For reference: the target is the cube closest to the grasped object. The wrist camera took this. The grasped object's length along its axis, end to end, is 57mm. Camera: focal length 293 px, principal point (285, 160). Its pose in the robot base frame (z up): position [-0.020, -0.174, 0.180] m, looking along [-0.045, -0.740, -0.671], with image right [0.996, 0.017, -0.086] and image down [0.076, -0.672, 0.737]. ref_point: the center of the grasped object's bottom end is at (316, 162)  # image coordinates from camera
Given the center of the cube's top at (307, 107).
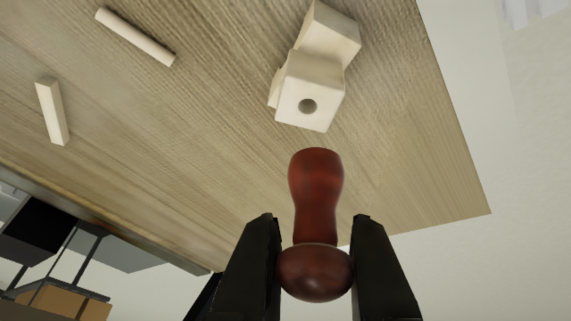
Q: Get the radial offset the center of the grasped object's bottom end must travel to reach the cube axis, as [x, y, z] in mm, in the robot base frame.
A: [-5.4, 5.0, 0.0]
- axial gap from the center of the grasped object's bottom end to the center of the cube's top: 33.1 mm
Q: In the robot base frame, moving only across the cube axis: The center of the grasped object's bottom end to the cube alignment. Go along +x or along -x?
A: -x
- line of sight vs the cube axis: 37°
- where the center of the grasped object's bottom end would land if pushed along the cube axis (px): (317, 116)
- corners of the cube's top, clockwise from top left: (285, 75), (346, 92), (326, 134), (272, 121)
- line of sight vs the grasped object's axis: 54°
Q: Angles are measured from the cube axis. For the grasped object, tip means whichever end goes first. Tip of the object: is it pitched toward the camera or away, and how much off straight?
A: Toward, 6°
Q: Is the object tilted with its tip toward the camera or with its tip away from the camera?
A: It's tilted 6° with its tip toward the camera.
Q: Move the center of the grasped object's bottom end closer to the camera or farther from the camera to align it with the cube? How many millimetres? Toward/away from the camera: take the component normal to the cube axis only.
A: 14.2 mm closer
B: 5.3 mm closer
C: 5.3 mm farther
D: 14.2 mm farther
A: B
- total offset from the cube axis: 7.4 mm
